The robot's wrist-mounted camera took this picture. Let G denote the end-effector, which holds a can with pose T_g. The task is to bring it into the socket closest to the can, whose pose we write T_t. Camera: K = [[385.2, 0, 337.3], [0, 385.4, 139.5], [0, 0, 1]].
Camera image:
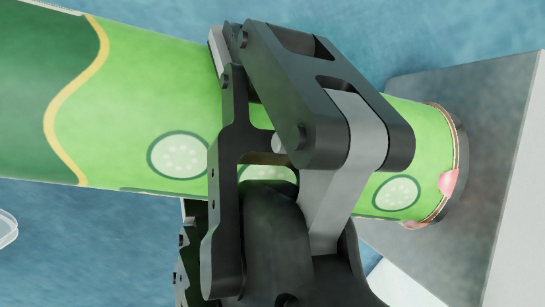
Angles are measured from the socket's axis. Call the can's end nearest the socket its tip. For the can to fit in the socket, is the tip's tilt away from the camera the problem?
Yes

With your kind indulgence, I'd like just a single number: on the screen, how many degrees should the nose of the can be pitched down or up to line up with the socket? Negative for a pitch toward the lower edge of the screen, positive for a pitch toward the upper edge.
-3°

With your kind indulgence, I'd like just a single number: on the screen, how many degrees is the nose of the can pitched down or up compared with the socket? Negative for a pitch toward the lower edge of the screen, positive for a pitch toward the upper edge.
+3°

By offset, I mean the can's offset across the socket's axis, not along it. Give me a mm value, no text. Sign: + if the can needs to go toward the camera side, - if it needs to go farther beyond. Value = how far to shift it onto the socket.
-19
